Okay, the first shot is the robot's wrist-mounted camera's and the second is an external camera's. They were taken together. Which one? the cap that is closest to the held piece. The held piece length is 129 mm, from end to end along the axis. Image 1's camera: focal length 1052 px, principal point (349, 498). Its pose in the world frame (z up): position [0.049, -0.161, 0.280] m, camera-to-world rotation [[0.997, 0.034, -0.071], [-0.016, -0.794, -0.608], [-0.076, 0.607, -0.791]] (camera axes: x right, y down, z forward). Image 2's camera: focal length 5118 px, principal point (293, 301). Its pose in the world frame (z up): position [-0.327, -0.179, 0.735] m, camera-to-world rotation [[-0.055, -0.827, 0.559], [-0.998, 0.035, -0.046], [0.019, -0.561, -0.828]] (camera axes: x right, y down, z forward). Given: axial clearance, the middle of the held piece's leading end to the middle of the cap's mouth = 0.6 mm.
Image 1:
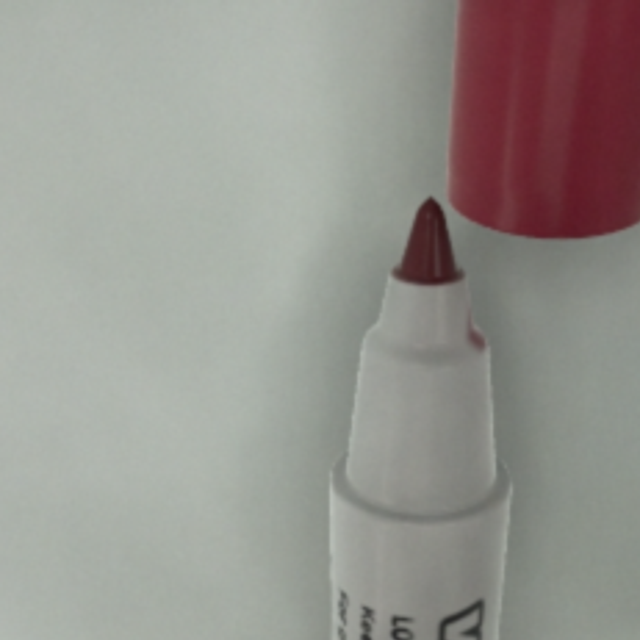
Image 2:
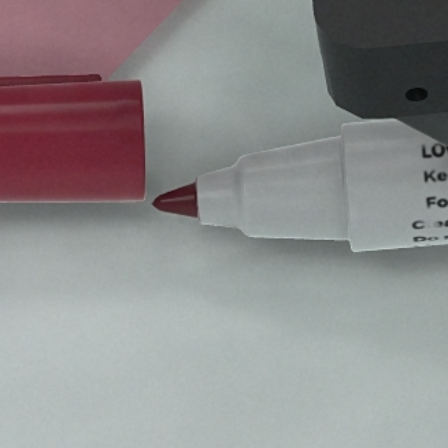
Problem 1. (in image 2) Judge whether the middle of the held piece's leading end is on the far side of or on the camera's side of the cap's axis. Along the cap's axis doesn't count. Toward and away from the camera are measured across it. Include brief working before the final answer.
Image 2: leading end at (150, 204), cap at (143, 140)
Image 1: leading end at (430, 195), cap at (549, 197)
Let g be the gap along the axis, d the offset away from image 2's camera, and s the offset downward in image 2
s ≈ 8.2 mm
In image 2 it looks 0.7 mm out along the axis: 1.0 g - 0.02 d = 0.7
In image 1 it looks -9.0 mm across the axis (right is positive): 0.49 d - 0.87 s = -9.0
Solving: g = 0.6 mm, d = -3.8 mm
Answer: Camera's side
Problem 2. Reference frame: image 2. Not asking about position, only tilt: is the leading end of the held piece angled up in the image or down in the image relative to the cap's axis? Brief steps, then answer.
Leading end at (150, 204)
30 mm back along its center line: (385, 184)
If it were straight, that would be at (385, 197)
The difference has a component of 12.5 px up in the image
At about 7.84 px/mm, that's 12.5 / 7.84 = 1.6 mm
Its rear end leans asin(1.6 / 30) = 3° that way, so its leading end points down in the image
Answer: Down
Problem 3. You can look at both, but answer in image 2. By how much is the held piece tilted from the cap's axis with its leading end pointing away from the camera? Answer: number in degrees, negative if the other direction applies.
5
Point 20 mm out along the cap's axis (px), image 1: (526, 419)
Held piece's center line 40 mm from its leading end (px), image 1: (414, 606)
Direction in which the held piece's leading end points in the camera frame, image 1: [0.00, -0.85, -0.53]
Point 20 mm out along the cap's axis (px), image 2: (298, 135)
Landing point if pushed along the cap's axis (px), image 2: (145, 204)
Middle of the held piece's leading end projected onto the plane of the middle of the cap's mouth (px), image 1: (431, 187)
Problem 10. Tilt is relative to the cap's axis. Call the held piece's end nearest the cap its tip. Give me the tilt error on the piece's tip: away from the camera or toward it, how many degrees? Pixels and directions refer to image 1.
Away from the camera, 6°
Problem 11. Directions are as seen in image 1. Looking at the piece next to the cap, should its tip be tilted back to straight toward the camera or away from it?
Its tip should be tilted back toward the camera.
